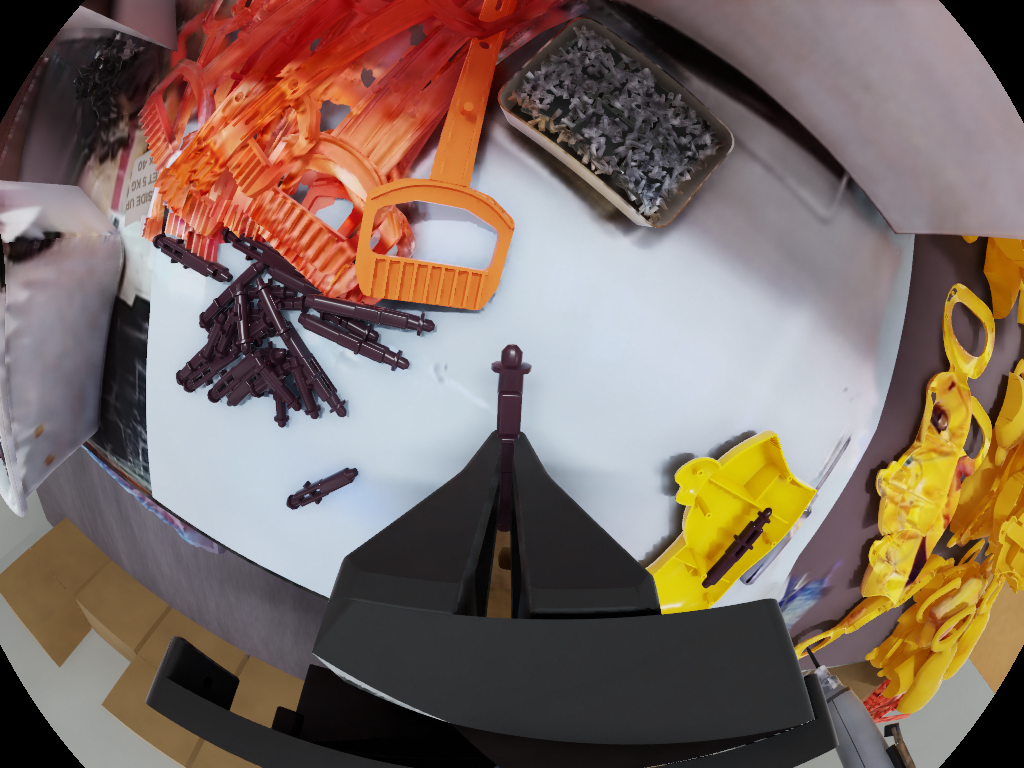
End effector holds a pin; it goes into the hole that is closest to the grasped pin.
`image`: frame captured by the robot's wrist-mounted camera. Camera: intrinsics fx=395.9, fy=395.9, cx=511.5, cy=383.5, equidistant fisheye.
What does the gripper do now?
Swing the pin's tail end 5.5° right, pivoting on its leading end. Move the pin 0.0047 m right. Then guide it straight in.
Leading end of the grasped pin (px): (504, 527)
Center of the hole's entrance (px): (511, 558)
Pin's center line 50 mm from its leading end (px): (510, 396)
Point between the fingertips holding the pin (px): (508, 445)
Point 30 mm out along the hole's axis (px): (524, 495)
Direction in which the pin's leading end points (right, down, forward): [-0.04, 0.94, 0.33]
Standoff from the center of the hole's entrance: 0.0149 m
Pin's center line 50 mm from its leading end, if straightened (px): (526, 397)
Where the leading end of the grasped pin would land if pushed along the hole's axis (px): (499, 557)
